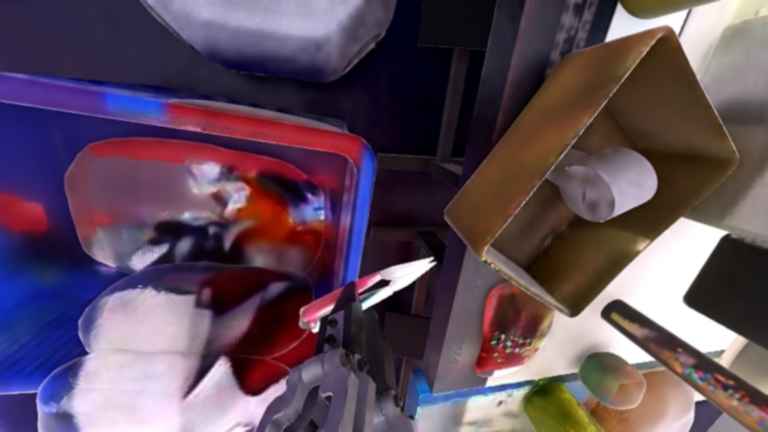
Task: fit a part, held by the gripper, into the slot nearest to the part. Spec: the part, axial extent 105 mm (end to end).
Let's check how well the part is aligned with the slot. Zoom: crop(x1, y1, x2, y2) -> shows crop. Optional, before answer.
crop(290, 92, 630, 432)
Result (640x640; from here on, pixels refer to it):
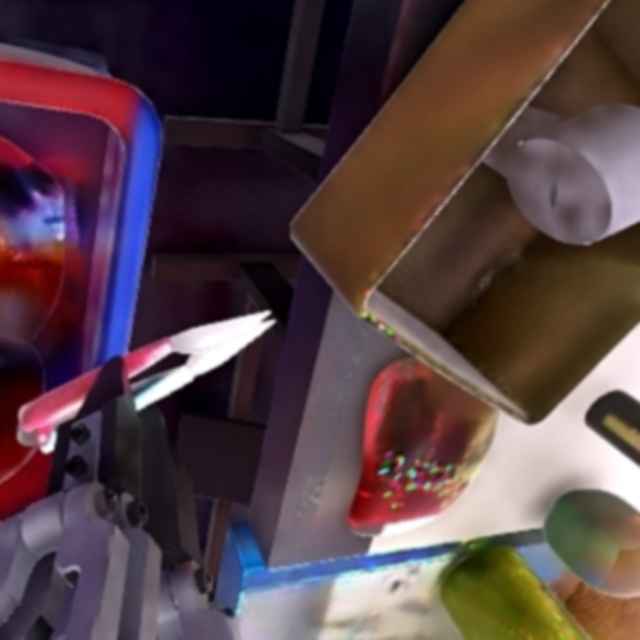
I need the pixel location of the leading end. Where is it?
[272, 316]
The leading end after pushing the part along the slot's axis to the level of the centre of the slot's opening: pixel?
[544, 187]
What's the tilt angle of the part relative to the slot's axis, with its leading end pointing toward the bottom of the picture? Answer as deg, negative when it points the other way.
0
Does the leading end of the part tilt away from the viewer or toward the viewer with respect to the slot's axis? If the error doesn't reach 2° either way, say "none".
toward
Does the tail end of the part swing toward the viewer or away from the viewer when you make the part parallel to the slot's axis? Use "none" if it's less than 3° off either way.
toward
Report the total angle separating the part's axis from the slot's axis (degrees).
10°
